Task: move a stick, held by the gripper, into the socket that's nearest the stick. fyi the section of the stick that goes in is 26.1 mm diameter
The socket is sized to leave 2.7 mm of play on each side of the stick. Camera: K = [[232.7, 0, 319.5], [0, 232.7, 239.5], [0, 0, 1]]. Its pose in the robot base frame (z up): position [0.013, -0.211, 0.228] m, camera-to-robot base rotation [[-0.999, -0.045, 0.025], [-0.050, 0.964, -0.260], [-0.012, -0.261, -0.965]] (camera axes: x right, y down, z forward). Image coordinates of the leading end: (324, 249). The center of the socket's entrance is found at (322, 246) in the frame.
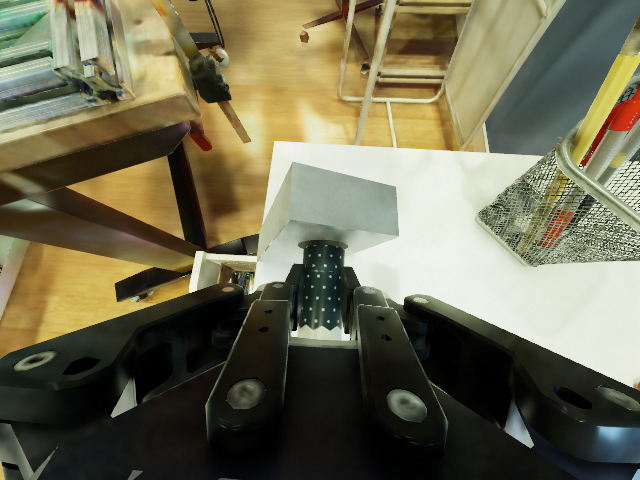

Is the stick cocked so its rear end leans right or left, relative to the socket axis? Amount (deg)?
Left, 0.8 degrees
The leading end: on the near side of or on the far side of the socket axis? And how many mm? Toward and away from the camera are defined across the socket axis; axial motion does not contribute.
Hard to tell from this view: probably between 1.0 mm to the near side and 11.0 mm to the far side. I'd look again from closer, or from another side.
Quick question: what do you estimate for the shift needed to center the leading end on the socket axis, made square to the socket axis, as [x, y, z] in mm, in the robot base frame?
[0.9, 0.0, 1.7]
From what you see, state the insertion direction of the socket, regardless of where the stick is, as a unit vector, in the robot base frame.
[0.02, -1.00, 0.00]
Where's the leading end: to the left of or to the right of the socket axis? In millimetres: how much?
Right, 0.9 mm
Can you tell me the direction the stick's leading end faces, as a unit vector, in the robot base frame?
[0.01, -1.00, 0.02]
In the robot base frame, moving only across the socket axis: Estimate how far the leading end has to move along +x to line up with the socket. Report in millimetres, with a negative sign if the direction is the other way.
0.9
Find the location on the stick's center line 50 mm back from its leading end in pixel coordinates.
(320, 334)
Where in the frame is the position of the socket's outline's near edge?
(323, 239)
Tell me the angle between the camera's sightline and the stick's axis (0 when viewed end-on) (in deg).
78.1 degrees
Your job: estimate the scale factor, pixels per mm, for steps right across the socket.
1.6
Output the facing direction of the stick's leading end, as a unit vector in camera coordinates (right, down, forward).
[0.04, -0.97, 0.24]
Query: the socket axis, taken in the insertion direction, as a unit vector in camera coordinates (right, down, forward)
[0.03, -0.96, 0.26]
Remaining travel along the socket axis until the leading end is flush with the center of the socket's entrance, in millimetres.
1.3 mm
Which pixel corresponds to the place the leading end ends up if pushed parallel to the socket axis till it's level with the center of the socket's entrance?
(324, 247)
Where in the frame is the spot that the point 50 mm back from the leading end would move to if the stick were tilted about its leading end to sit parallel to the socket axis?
(322, 334)
